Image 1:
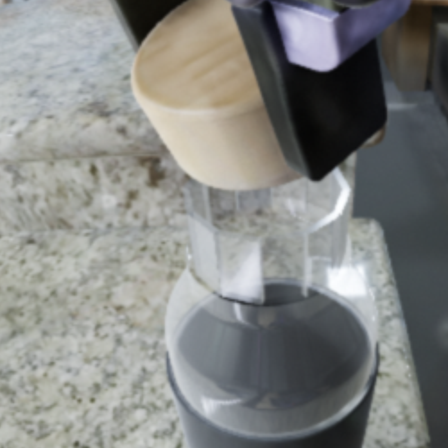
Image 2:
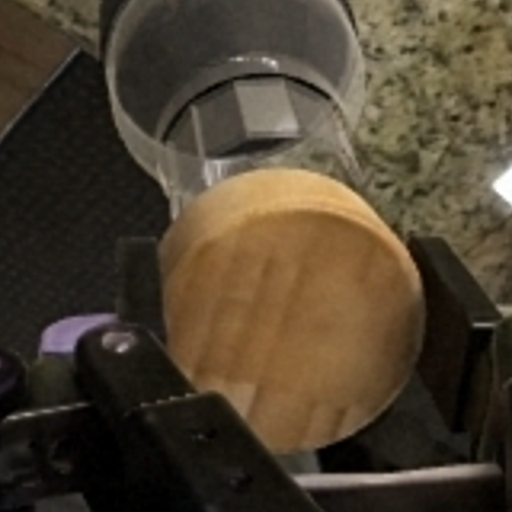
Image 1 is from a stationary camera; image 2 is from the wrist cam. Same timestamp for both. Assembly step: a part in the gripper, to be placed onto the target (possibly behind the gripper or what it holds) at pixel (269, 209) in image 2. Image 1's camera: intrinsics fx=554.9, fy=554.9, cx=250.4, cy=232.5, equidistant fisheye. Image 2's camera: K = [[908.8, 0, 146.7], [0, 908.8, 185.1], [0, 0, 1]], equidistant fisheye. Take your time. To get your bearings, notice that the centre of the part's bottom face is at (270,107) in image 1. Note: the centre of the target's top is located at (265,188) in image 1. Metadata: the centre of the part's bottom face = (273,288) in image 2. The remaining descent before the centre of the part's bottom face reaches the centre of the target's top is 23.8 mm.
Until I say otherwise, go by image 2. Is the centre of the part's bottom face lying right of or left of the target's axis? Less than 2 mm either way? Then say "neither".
Left
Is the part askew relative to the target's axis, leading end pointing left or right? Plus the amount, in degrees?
Left, 4 deg
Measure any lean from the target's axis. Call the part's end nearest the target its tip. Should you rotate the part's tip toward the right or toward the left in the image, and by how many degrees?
Toward the right, 4°
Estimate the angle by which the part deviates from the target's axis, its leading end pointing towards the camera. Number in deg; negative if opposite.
-22
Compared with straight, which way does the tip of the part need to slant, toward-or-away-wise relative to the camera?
Toward the camera
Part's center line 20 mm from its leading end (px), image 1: (240,40)
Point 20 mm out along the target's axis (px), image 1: (261,119)
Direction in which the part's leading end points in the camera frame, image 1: [0.33, 0.55, 0.76]
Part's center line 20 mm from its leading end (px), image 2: (291,330)
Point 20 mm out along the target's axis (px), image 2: (284,272)
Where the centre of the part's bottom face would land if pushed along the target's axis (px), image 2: (256,212)
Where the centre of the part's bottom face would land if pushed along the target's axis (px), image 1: (273,192)
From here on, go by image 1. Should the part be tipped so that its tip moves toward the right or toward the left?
Its tip should move toward the left.
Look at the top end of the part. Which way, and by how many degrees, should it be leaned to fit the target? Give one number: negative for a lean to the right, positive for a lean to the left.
-17°
